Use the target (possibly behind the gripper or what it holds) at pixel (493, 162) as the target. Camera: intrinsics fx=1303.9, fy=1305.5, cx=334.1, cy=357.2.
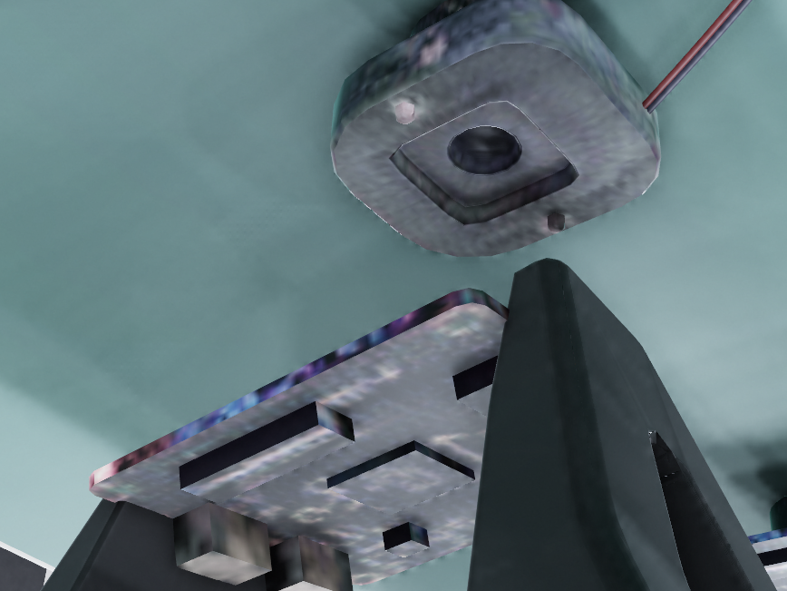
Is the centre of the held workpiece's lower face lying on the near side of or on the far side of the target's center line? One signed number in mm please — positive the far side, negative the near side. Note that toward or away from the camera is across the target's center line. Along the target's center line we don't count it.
10
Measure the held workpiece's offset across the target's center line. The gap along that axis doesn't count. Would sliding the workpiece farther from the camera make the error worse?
Yes
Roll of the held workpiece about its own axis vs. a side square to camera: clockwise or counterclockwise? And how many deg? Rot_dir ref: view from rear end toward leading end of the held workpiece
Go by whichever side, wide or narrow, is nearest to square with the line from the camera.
31° counterclockwise
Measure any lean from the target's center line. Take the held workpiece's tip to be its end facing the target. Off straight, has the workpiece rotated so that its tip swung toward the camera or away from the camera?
Toward the camera
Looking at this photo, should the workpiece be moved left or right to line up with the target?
It should be moved right.
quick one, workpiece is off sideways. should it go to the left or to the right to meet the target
to the right
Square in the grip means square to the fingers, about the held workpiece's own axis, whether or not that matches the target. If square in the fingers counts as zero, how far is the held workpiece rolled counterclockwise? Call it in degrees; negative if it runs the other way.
1
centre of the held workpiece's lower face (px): x=402, y=452
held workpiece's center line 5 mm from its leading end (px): x=411, y=506
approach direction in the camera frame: [0.06, -0.84, 0.54]
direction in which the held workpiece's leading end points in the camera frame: [-0.12, -0.86, 0.50]
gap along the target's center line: 23 mm
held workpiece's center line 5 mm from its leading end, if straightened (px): x=400, y=505
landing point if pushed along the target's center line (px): x=411, y=234
